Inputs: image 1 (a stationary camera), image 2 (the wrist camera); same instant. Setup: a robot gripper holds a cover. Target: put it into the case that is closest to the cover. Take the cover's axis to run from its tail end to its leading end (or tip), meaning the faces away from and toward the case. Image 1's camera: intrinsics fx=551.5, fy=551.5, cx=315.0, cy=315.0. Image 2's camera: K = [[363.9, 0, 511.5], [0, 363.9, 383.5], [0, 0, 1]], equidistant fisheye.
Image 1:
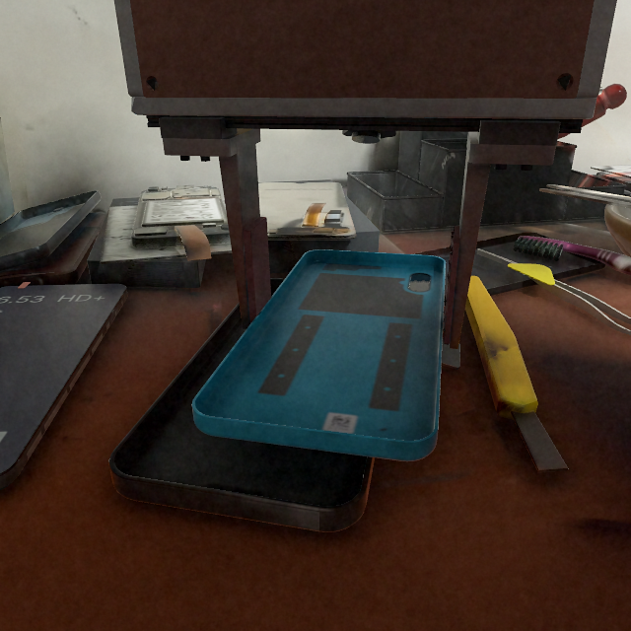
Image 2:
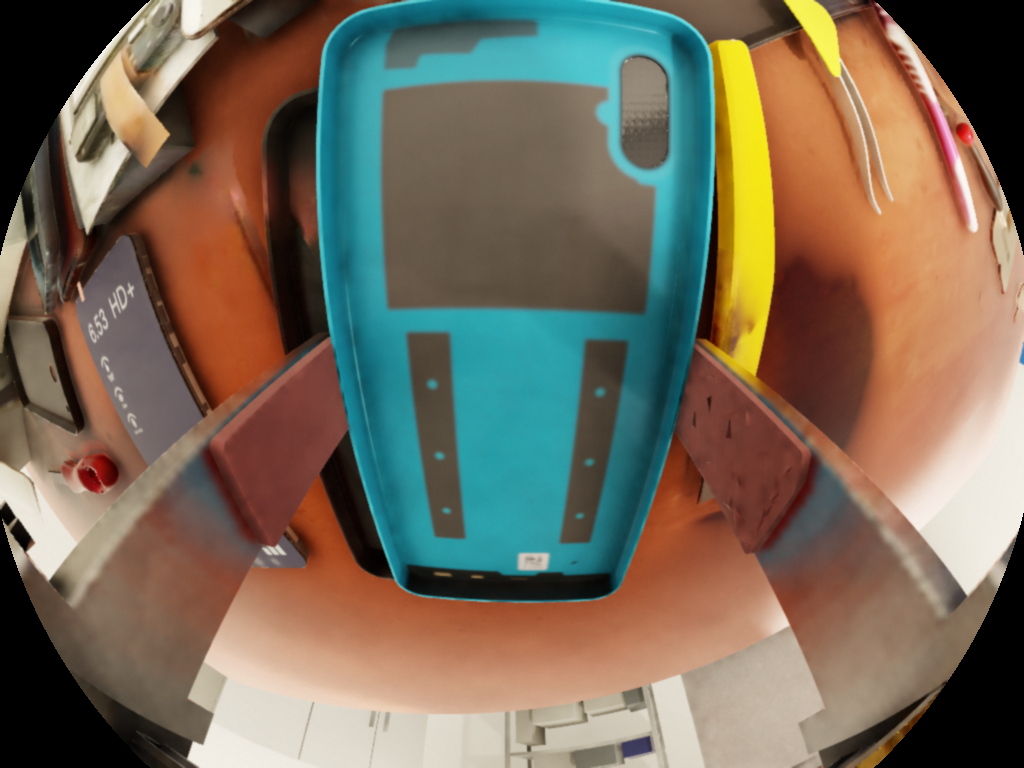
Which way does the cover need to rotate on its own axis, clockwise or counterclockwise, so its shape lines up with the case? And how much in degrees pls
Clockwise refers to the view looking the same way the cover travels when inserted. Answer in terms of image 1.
Counterclockwise, 1°
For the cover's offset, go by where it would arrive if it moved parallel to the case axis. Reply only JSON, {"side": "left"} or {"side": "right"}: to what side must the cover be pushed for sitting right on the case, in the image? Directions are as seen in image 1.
{"side": "left"}
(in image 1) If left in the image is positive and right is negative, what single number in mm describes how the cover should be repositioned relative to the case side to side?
+24.3 mm
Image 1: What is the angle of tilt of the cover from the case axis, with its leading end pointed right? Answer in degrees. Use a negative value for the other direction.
1
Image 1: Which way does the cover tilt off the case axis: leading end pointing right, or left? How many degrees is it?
Right, 1°
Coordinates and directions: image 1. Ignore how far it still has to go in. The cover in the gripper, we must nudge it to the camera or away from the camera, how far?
To the camera, 6.9 mm.
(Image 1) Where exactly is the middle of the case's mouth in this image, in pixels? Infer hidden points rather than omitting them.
(293, 354)
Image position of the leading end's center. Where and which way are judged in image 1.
(350, 331)
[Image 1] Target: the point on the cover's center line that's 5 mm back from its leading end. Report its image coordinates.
(350, 320)
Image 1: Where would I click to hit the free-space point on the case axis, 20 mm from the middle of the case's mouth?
(292, 311)
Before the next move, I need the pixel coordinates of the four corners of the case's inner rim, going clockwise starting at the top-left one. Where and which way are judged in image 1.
(261, 277), (400, 288), (357, 511), (100, 470)
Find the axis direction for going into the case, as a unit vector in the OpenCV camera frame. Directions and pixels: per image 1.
[0.00, 0.91, 0.42]
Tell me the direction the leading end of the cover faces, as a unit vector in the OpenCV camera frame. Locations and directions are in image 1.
[0.02, 0.91, 0.42]
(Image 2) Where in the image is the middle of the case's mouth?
(426, 402)
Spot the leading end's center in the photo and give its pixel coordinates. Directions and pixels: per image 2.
(511, 374)
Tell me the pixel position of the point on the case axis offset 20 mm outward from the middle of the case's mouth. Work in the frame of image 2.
(408, 446)
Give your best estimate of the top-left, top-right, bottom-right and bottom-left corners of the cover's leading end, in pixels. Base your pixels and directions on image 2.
(344, 34), (690, 40), (610, 579), (405, 575)
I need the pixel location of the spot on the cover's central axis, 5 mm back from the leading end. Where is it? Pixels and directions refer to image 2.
(511, 384)
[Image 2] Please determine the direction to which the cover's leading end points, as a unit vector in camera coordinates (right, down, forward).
[0.01, -0.43, 0.90]
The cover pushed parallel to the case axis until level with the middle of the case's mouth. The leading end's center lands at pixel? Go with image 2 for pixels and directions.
(511, 362)
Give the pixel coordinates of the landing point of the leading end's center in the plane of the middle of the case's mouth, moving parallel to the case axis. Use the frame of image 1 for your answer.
(349, 346)
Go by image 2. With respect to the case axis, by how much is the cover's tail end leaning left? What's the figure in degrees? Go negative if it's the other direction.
1
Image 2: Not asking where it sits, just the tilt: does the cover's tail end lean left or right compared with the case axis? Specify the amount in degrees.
Left, 1°
